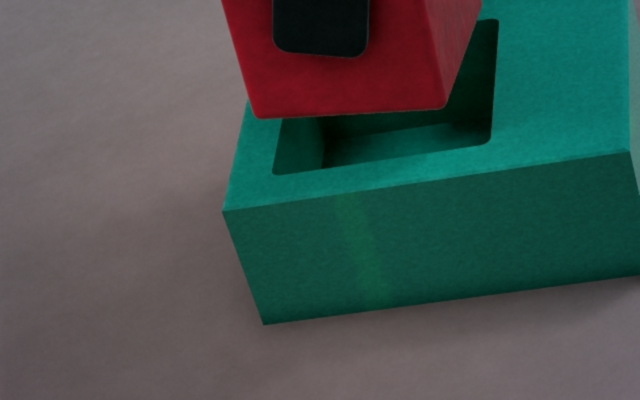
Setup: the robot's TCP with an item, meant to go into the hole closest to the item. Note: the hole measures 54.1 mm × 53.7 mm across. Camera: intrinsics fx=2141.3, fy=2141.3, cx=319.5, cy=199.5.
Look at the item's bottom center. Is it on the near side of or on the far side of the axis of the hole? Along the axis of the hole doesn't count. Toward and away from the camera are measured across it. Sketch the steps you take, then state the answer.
Bottom at [371, 64], hole at [388, 94]
Gap along the axis ≈ 8.1 mm
Pushed straight in, it lands at [379, 90]
Its miss has a component of 6.4 px to the far side
Scale that way ≈ 2.2 px/mm
Offset = 6.4 / 2.2 = 2.9 mm
=> far side
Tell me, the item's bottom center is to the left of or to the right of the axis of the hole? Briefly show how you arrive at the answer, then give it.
Bottom at [371, 64], hole at [388, 94]
Gap along the axis ≈ 8.1 mm
Pushed straight in, it lands at [379, 90]
Its miss has a component of 7.3 px left
Scale that way ≈ 4.05 px/mm
Offset = 7.3 / 4.05 = 1.8 mm
=> left
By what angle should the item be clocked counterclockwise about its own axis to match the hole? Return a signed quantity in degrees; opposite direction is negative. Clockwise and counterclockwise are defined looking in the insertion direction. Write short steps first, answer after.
Across its bottom, its midline runs from [279, 70] to [466, 57]
Matched to the hole, that would run from [276, 76] to [467, 51]
So it's rolled about 7° clockwise
=> 7
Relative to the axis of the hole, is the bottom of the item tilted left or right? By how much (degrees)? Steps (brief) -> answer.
Bottom at [371, 64]
10 mm back along its center line: [362, 29]
If it were straight, that would be at [361, 30]
The difference has a component of 1.9 px right
At about 4.12 px/mm, that's 1.9 / 4.12 = 0.5 mm
Its rear end leans asin(0.5 / 10) = 3° that way, so its bottom points left
=> 3 degrees left
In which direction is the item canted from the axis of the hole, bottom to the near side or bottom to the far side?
near side
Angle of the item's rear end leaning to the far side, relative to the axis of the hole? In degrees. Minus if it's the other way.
3
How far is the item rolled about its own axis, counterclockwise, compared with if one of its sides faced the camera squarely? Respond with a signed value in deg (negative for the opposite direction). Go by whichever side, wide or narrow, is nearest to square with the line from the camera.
-20
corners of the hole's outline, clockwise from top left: [296, 50], [499, 17], [490, 143], [270, 176]
